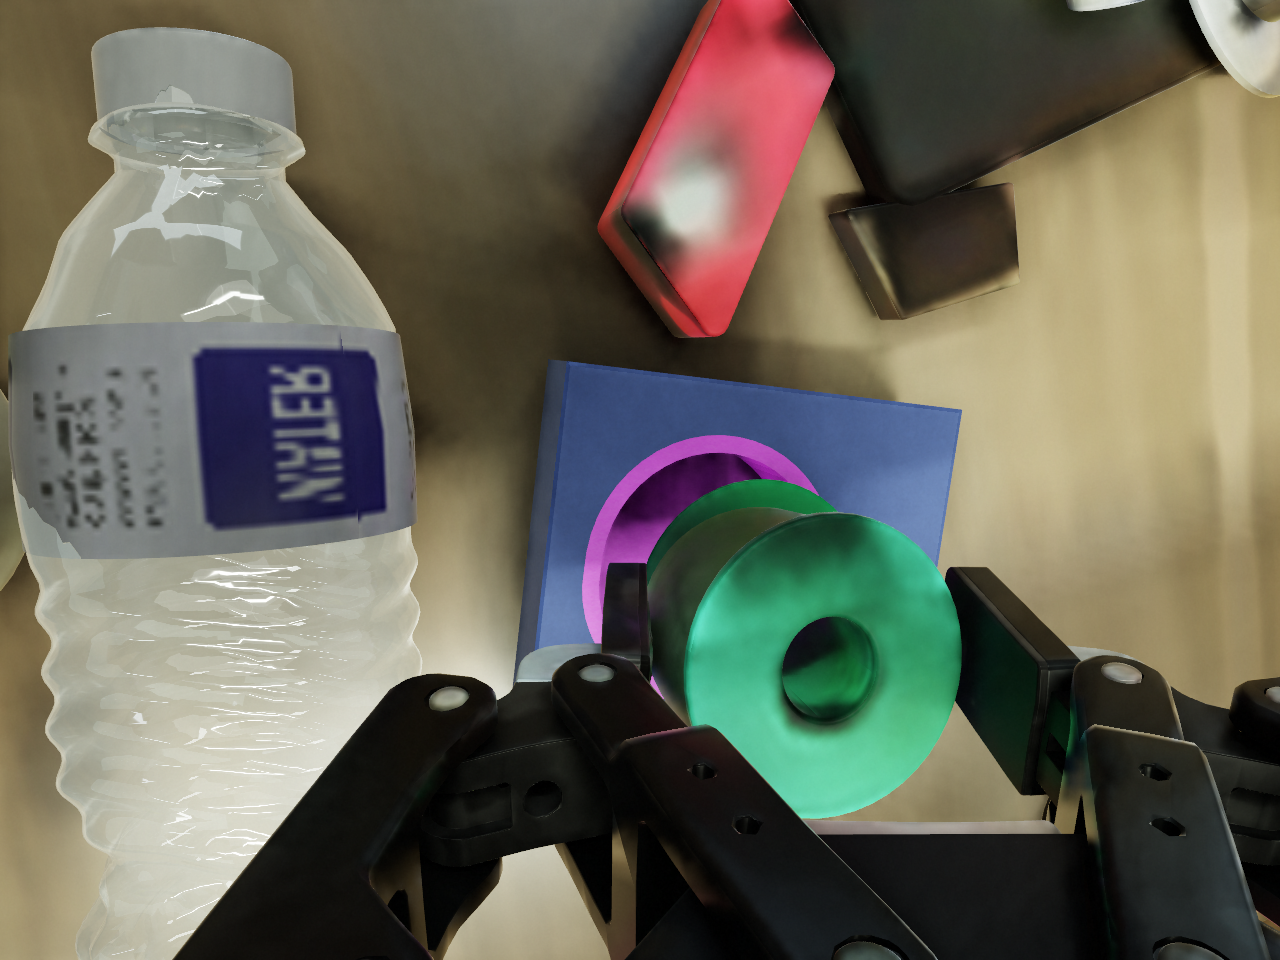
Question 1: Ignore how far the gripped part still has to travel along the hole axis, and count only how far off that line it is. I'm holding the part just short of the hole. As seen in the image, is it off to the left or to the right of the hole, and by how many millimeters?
To the right, 3.1 mm

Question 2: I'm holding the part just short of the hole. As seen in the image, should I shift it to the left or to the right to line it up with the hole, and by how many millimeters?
To the left, 3.1 mm

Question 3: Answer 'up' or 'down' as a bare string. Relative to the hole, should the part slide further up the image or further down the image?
up
